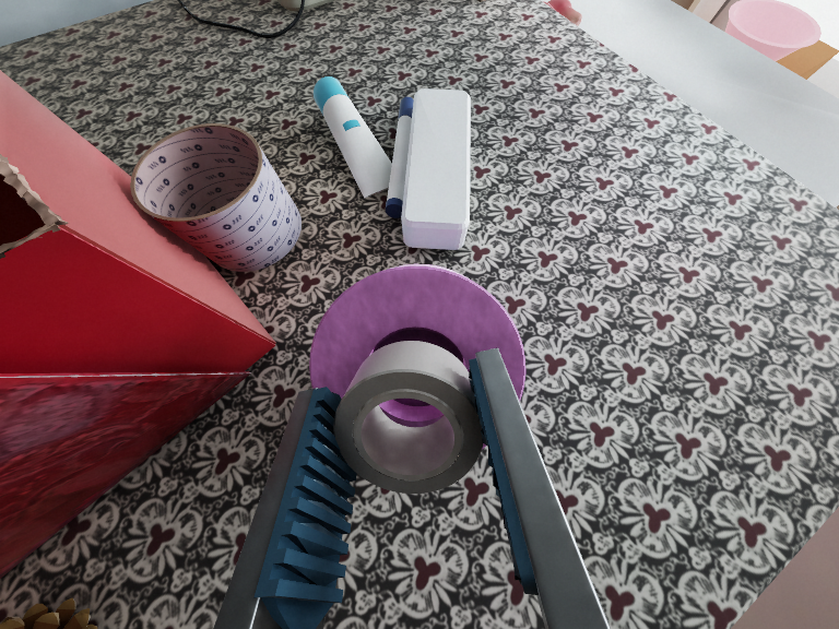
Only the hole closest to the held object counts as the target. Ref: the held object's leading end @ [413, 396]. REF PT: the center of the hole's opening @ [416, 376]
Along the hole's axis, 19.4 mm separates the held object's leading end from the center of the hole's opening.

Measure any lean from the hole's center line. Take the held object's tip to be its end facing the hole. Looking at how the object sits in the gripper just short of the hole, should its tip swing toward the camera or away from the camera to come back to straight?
Its tip should swing 5° away from the camera.
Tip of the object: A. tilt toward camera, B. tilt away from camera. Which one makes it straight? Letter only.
B
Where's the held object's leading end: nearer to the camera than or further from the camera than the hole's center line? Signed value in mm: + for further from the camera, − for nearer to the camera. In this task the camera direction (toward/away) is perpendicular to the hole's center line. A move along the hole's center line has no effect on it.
-1.9
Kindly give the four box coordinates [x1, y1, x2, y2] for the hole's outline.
[365, 327, 466, 421]
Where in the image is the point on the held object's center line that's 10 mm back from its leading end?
[410, 416]
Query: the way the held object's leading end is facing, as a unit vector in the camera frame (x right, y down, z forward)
[0.06, -0.30, 0.95]
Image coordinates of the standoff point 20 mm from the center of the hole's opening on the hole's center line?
[413, 402]
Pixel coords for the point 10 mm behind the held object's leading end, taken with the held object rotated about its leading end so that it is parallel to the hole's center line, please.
[411, 413]
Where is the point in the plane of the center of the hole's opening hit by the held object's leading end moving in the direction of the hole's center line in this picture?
[416, 371]
